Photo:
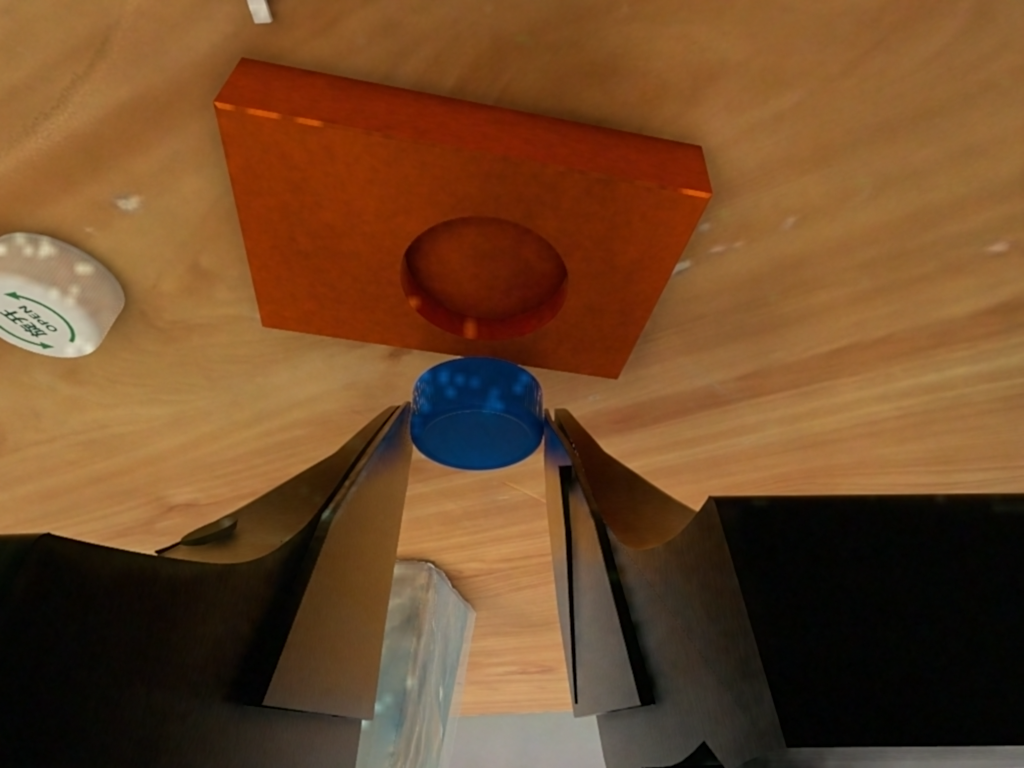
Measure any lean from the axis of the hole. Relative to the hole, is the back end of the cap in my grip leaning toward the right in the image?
Yes
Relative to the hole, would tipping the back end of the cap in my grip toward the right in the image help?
No
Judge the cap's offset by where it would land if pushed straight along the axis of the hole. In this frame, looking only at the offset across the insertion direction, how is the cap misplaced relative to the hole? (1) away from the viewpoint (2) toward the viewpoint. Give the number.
1
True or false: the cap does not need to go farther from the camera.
True
